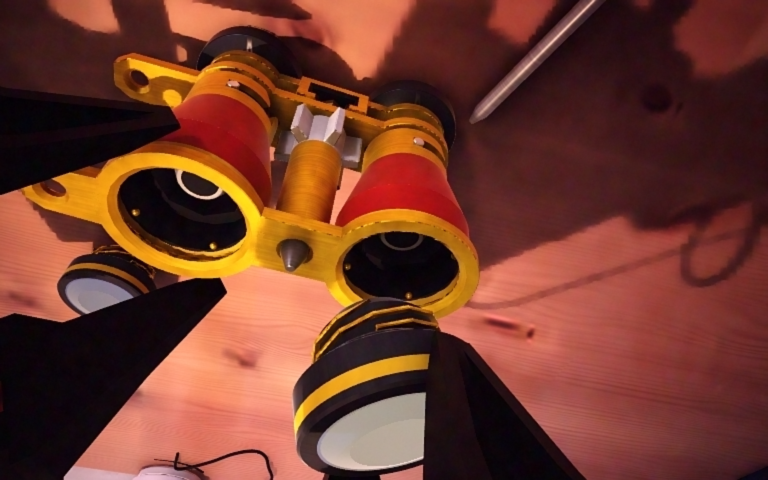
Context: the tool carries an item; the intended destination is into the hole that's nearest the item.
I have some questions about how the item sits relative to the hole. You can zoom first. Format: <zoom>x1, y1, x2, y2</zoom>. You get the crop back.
<zoom>200, 110, 570, 480</zoom>
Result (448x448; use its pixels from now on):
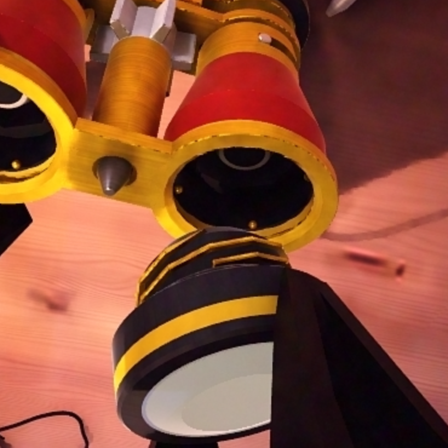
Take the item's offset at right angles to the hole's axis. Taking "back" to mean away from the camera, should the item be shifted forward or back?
back
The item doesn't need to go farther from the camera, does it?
Yes, it does.
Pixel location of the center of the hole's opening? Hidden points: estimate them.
(242, 203)
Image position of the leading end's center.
(208, 260)
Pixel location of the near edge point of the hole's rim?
(247, 147)
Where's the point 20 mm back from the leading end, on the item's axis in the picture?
(225, 330)
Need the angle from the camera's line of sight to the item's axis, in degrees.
55.3
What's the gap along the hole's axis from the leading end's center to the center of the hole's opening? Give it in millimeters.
23.5 mm
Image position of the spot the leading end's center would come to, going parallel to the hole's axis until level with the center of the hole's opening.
(214, 191)
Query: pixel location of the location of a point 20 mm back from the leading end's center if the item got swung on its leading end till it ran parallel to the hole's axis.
(202, 332)
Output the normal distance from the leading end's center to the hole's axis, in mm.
9.1
